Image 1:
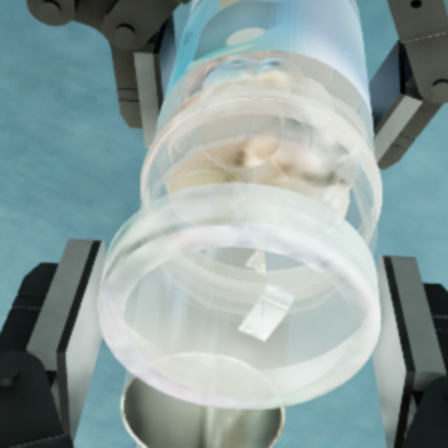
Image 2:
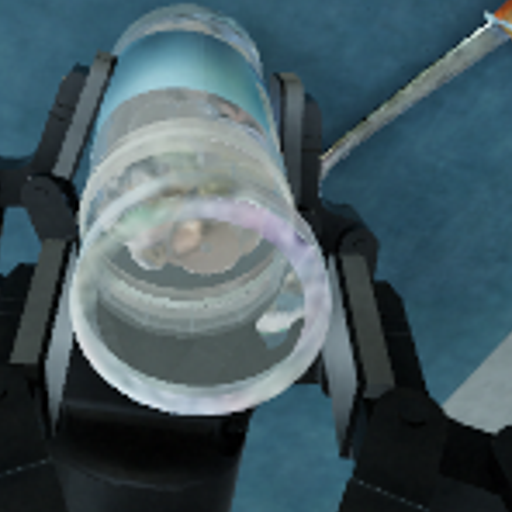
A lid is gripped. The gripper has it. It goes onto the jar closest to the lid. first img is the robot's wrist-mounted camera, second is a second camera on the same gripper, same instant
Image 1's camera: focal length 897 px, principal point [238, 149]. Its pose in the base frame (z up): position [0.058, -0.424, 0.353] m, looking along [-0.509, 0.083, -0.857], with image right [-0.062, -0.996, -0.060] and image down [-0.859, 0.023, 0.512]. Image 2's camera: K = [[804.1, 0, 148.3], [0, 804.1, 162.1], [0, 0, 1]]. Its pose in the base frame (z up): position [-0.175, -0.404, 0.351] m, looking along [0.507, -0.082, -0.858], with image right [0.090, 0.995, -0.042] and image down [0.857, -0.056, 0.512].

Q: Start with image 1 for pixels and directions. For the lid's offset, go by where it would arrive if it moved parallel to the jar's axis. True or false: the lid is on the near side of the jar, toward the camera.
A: False
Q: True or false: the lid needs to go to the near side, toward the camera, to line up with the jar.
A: True
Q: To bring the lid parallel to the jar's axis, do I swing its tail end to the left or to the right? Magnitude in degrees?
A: 1 deg left
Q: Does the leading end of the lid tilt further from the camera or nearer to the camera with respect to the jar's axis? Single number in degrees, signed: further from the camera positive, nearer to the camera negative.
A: -8
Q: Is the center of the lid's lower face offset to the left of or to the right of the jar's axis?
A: Left
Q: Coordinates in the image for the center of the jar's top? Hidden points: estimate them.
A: [253, 233]
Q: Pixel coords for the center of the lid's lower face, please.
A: [240, 285]
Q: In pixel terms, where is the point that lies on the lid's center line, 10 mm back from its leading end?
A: [237, 323]
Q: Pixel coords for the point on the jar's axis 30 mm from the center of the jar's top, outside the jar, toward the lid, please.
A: [246, 327]
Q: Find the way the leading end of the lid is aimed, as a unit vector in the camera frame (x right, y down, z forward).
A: [0.05, -0.63, 0.78]
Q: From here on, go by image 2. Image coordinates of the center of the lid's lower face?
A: [199, 285]
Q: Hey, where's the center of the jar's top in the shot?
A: [189, 256]
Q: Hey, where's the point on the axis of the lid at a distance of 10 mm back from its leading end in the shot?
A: [199, 310]
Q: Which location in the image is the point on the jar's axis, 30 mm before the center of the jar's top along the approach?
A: [190, 344]
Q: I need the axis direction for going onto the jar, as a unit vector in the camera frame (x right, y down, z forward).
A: [0.04, -0.51, 0.86]
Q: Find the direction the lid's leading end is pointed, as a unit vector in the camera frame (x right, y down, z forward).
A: [0.05, -0.39, 0.92]
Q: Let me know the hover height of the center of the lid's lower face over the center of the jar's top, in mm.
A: 14
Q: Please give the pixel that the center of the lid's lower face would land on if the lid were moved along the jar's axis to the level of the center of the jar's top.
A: [198, 247]
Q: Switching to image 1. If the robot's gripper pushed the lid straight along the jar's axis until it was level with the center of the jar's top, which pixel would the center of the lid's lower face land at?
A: [243, 243]
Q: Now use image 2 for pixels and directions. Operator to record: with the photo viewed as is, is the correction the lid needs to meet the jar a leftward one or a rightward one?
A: Leftward
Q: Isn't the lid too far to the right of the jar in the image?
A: Yes
